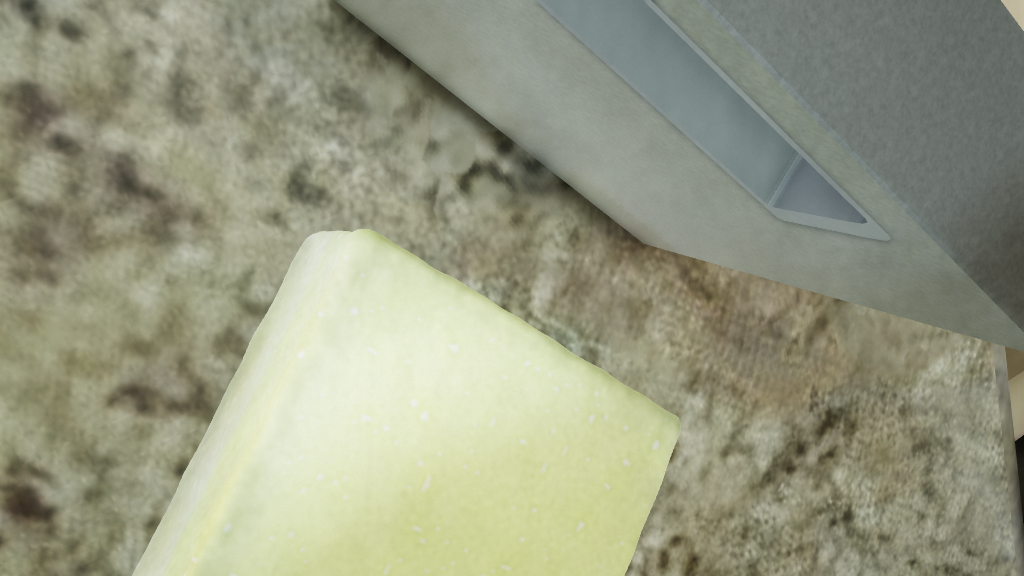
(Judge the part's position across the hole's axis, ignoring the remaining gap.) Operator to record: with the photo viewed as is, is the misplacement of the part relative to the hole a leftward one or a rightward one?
Leftward

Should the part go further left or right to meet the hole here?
right

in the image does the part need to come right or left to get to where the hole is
right

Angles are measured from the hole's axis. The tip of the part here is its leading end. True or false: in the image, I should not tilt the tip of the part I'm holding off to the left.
True

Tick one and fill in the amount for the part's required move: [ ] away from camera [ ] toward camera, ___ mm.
Toward camera, 19.5 mm

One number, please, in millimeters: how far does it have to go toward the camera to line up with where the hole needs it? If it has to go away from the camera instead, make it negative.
+19.5 mm

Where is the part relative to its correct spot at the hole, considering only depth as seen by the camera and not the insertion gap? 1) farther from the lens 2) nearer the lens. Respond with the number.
1

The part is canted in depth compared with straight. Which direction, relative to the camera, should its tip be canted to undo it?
Toward the camera

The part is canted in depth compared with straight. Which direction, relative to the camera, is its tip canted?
Away from the camera

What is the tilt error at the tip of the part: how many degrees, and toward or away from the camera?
8° away from the camera
